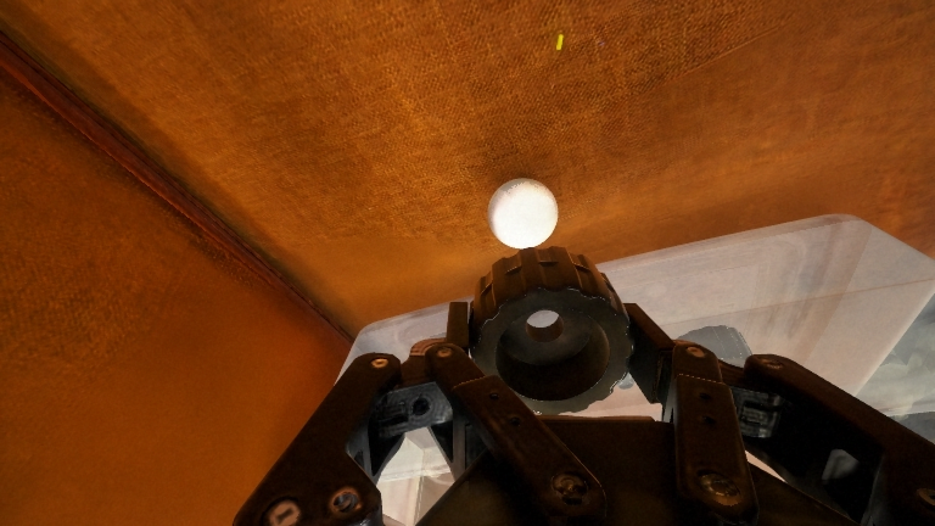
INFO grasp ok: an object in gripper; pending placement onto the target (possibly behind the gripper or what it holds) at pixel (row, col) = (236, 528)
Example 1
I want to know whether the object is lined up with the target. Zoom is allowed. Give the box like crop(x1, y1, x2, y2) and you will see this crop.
crop(440, 190, 680, 430)
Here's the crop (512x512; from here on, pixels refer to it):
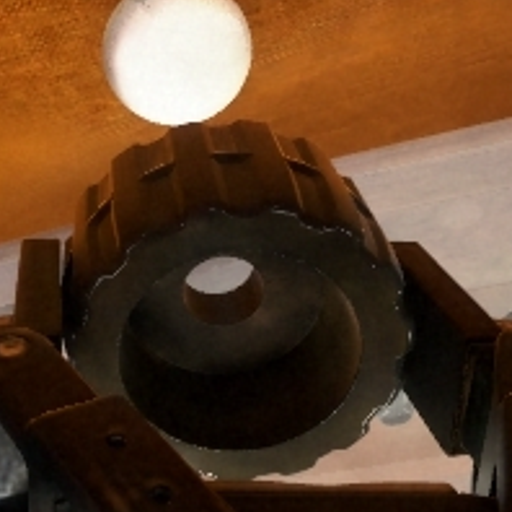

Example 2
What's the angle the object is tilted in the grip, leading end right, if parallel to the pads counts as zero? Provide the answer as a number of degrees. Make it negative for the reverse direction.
3

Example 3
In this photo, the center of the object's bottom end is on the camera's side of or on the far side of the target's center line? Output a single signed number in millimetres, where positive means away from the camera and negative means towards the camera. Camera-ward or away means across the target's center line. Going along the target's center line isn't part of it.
3.4

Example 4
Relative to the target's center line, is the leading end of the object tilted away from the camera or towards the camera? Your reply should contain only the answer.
Away
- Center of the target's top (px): (188, 100)
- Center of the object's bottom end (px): (215, 259)
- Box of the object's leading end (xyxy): [63, 117, 369, 382]
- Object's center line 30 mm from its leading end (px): (237, 351)
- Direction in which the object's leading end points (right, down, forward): [0.05, -0.40, 0.91]
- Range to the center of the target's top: 19.9 cm

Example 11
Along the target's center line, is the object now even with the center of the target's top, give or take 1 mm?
No
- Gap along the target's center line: 42.6 mm
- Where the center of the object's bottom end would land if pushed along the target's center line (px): (180, 113)
